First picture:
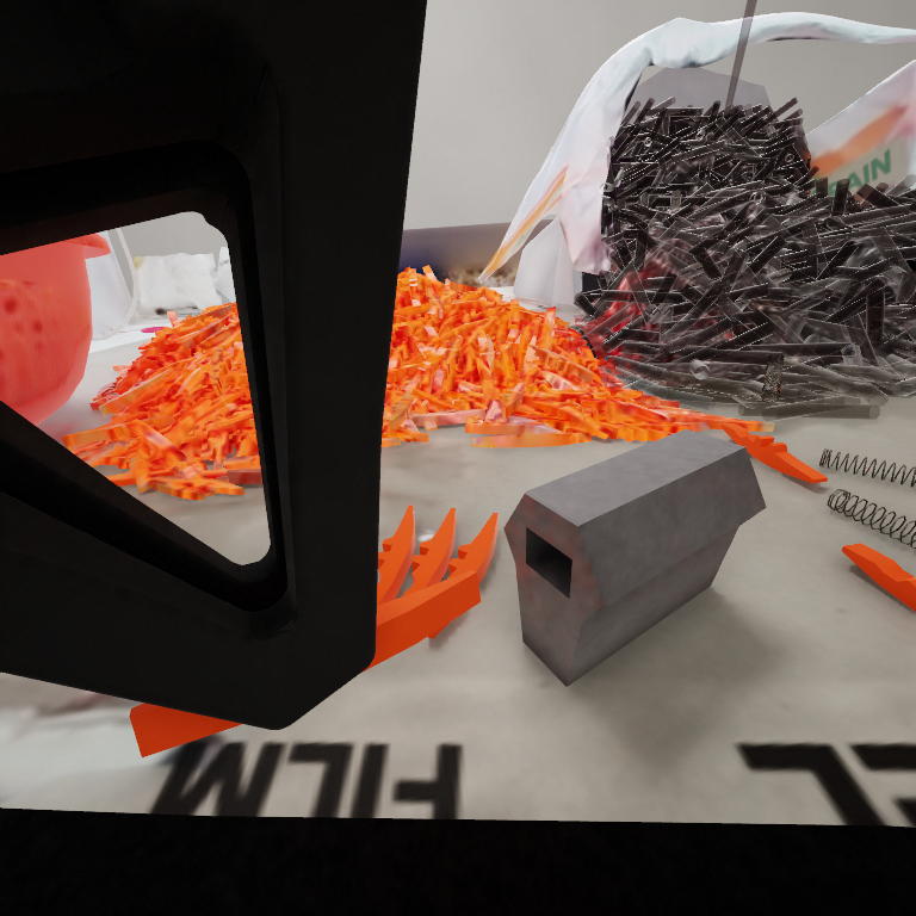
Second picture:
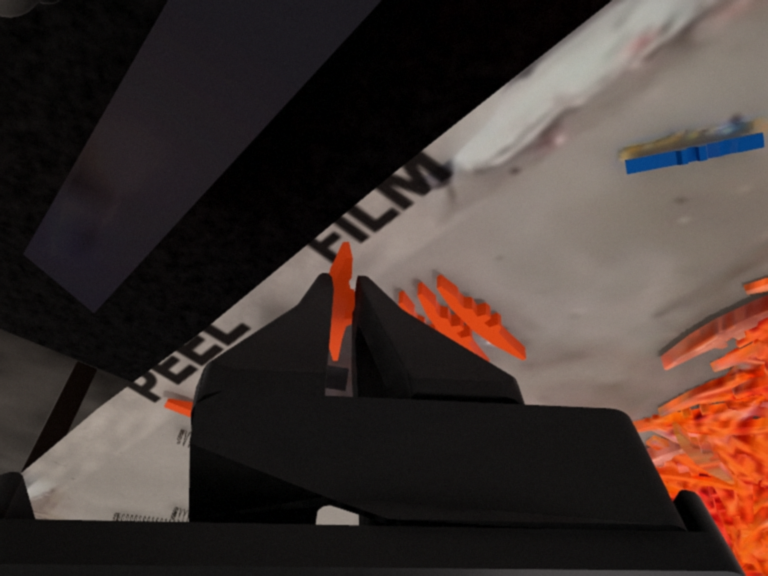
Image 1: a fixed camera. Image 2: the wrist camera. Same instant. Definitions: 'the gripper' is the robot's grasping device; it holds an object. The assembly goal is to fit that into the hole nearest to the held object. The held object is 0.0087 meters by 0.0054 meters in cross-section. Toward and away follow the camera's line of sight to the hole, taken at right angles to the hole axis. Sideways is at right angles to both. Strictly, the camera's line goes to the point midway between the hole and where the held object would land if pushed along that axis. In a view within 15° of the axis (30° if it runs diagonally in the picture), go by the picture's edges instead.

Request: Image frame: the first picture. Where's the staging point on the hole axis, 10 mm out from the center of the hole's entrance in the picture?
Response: (505, 582)
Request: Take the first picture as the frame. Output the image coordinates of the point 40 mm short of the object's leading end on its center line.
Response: (214, 697)
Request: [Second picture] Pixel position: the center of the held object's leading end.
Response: (333, 353)
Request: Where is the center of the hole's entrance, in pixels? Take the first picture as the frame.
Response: (547, 561)
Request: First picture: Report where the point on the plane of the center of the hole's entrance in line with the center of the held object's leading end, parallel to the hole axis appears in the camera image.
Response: (546, 552)
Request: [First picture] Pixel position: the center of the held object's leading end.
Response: (477, 586)
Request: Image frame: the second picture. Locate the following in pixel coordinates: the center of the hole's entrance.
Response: (328, 376)
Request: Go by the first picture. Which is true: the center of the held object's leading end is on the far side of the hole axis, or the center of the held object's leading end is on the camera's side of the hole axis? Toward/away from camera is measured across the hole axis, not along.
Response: Camera's side
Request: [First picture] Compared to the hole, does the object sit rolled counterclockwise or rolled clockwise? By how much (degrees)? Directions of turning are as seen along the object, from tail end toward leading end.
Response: Counterclockwise, 17°
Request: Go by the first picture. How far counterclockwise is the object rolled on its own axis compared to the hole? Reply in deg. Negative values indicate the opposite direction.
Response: 17
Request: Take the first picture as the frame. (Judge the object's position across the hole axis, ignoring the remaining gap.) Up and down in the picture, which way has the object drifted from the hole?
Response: Up
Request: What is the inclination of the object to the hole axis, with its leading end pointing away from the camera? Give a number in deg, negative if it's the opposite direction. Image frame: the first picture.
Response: 3
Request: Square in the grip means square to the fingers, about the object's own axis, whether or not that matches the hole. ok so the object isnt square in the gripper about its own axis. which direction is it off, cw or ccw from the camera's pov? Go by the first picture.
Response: ccw
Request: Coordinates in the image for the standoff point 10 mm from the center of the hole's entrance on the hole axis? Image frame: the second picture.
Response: (331, 358)
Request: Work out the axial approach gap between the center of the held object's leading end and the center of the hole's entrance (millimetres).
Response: 16 mm
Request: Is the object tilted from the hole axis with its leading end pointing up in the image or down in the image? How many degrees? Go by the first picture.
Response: Down, 3°
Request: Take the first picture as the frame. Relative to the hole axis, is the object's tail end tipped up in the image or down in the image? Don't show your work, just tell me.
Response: Up
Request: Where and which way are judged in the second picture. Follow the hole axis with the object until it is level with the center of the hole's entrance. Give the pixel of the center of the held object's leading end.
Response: (328, 382)
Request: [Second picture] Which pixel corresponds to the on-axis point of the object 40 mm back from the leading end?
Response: (346, 270)
